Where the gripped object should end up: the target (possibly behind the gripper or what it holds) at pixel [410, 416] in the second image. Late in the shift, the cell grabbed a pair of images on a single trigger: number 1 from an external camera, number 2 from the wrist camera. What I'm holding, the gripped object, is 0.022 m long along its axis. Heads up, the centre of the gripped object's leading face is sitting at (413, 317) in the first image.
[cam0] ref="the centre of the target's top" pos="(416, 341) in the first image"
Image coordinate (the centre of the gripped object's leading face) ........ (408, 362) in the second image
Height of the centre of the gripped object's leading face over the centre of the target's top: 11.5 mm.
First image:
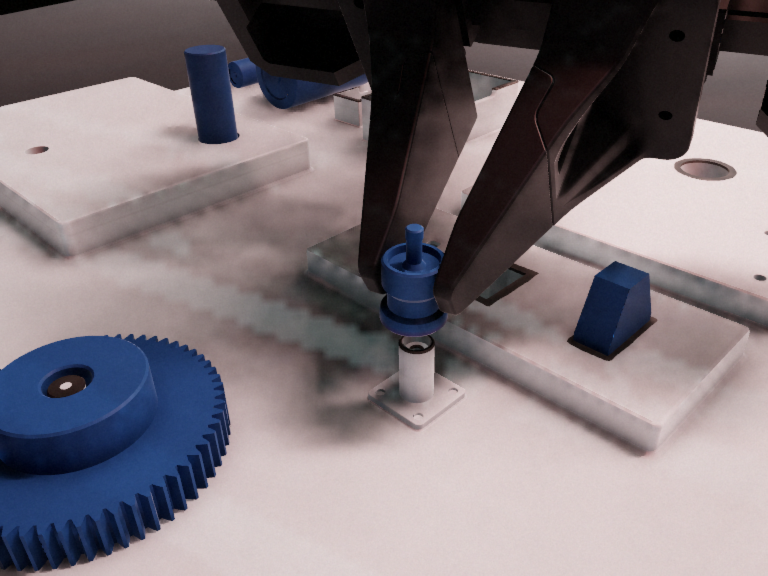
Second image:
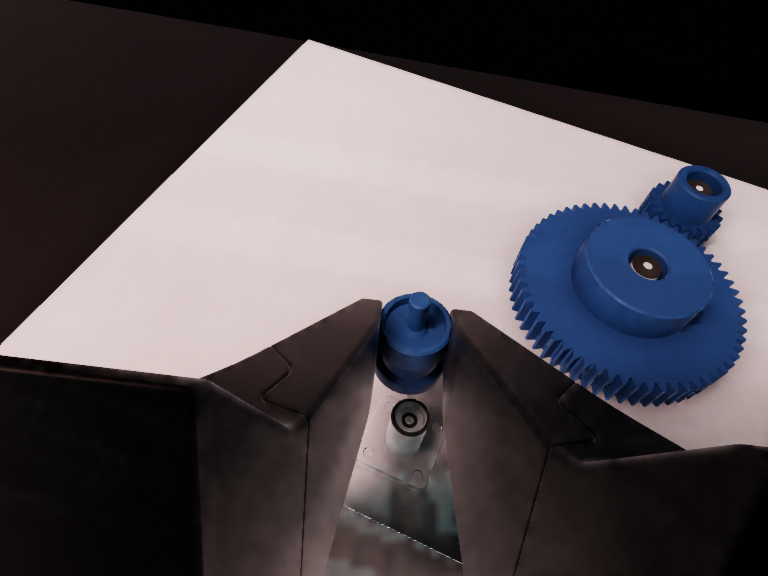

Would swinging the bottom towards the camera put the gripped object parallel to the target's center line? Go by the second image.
No

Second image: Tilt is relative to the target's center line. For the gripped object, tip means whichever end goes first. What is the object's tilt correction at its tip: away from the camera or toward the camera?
The tip needs 2° away from the camera.

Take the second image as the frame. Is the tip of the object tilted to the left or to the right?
The tip is tilted to the right.

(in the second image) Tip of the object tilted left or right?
Right

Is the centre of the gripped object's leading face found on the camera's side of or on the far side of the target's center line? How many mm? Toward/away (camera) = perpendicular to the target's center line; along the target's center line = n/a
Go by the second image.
Far side, 6.1 mm

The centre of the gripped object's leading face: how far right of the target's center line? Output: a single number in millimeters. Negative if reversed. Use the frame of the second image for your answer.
-3.6
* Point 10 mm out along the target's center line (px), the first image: (416, 305)
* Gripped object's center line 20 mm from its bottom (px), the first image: (414, 236)
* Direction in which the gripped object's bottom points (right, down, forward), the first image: [0.02, 0.82, 0.57]
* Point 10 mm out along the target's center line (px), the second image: (417, 398)
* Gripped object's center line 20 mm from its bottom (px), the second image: (419, 305)
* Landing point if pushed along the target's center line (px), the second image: (402, 386)
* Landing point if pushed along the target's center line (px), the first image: (413, 360)

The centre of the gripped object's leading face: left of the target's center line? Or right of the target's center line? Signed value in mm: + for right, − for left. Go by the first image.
-0.7
